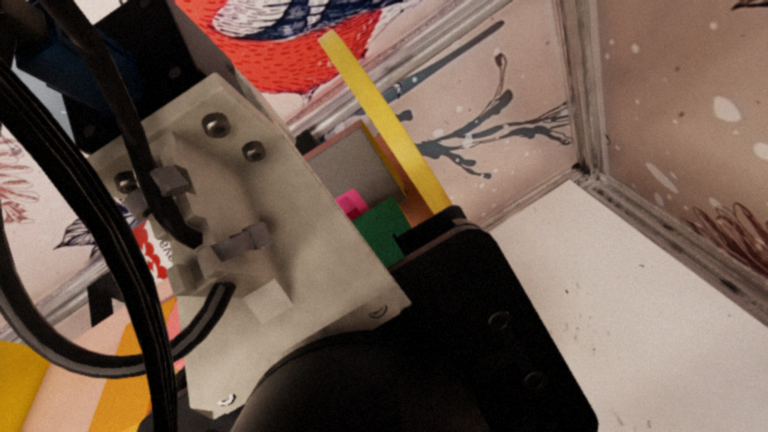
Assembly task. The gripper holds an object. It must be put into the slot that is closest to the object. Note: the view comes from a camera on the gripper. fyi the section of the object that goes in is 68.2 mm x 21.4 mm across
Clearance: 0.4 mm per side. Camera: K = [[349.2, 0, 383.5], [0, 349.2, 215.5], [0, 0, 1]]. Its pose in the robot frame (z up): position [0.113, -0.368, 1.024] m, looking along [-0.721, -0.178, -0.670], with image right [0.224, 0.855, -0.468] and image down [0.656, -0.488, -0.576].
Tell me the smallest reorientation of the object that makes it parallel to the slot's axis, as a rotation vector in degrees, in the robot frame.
[2, 1, -6]
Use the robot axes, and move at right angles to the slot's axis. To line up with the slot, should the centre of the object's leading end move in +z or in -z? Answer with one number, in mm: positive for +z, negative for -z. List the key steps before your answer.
Move right ≈ -30.9 mm, along [0.22, 0.76, -0.62]
Move away from the camera ≈ 14.1 mm, along [0.25, -0.65, -0.72]
z: -30.9 × -0.62 + 14.1 × -0.72 = 9.0 mm
Answer: +9.0
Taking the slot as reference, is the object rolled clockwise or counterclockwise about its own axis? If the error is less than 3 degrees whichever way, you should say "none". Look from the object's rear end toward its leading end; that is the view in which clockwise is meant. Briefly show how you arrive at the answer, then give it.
Across its leading end, its midline runs from (321, 254) to (400, 206)
Matched to the slot, that would run from (321, 255) to (400, 205)
So it's rolled about 1° clockwise
Answer: none
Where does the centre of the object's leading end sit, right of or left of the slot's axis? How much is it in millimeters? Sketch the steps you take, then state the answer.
Leading end at (360, 230), slot at (319, 227)
Gap along the axis ≈ 24.0 mm
Pushed straight in, it lands at (360, 216)
Its miss has a component of 39.6 px right
Scale that way ≈ 1.28 px/mm
Offset = 39.6 / 1.28 = 30.9 mm
Answer: Right, 30.9 mm
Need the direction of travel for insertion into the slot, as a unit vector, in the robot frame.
[-0.94, 0.00, -0.33]
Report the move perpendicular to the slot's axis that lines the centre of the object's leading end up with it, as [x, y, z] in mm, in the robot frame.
[-3.1, -32.6, 8.9]
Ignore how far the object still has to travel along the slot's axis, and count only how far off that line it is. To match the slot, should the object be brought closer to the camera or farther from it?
Farther
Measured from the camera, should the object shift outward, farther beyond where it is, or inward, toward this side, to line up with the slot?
Outward
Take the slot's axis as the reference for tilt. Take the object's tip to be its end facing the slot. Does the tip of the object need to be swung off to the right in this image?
Yes.
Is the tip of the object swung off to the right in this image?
No.
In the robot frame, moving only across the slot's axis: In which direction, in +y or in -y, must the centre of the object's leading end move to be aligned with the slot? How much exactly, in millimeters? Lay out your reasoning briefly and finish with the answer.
Move right ≈ -30.9 mm, along [0.22, 0.76, -0.62]
Move away from the camera ≈ 14.1 mm, along [0.25, -0.65, -0.72]
y: -30.9 × 0.76 + 14.1 × -0.65 = -32.6 mm
Answer: -y, 32.6 mm
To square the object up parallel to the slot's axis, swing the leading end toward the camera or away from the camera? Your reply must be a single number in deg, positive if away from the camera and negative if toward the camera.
-5
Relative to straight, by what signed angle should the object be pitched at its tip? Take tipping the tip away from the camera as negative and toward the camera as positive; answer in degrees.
+5°
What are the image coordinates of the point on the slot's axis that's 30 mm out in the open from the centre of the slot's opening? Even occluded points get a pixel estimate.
(314, 246)
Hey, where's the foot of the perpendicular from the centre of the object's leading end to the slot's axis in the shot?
(315, 242)
